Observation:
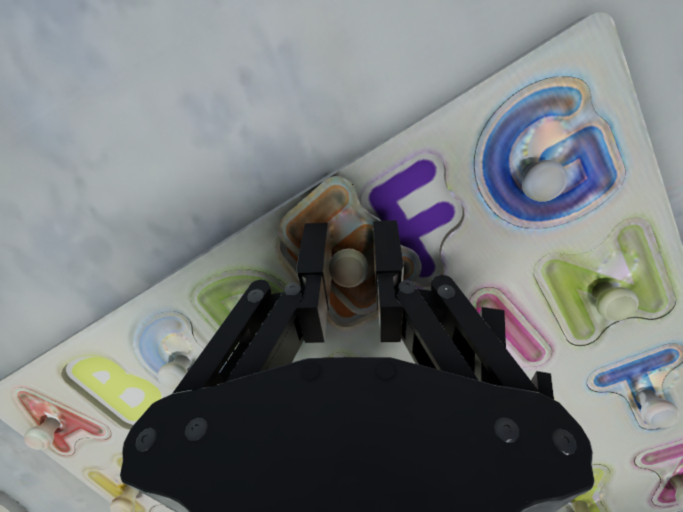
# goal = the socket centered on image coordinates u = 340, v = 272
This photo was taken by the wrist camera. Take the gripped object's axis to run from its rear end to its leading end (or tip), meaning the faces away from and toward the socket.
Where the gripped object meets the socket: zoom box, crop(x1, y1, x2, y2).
crop(160, 70, 480, 390)
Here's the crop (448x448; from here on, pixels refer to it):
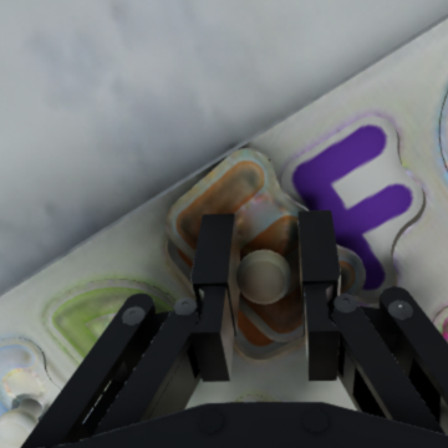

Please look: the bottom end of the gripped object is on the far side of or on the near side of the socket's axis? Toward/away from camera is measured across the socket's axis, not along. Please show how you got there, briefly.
Leading end at (266, 247), socket at (252, 283)
Gap along the axis ≈ 7.2 mm
Pushed straight in, it lands at (267, 235)
Its miss has a component of 49.4 px to the near side
Scale that way ≈ 3.43 px/mm
Offset = 49.4 / 3.43 = 14.4 mm
=> near side

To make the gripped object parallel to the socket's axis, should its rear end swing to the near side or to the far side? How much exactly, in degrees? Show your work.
If it were straight, the gripped object would be seen about 24° from end-on
It's seen about 17° from end-on
Its rear end leans 24 - 17 = 7° to the near side, so its leading end points to the far side
=> 7 deg to the far side

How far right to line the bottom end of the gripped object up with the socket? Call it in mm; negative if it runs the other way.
-2.3

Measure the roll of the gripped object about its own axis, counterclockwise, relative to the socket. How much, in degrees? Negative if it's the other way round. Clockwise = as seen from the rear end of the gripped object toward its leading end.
8

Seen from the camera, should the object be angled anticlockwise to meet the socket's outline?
No
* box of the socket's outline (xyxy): [153, 182, 348, 369]
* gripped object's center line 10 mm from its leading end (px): (264, 260)
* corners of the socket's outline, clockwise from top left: (153, 246), (250, 182), (348, 319), (254, 369)
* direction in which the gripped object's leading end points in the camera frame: [0.06, -0.32, 0.95]
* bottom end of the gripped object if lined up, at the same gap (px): (250, 296)
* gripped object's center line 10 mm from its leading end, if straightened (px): (264, 265)
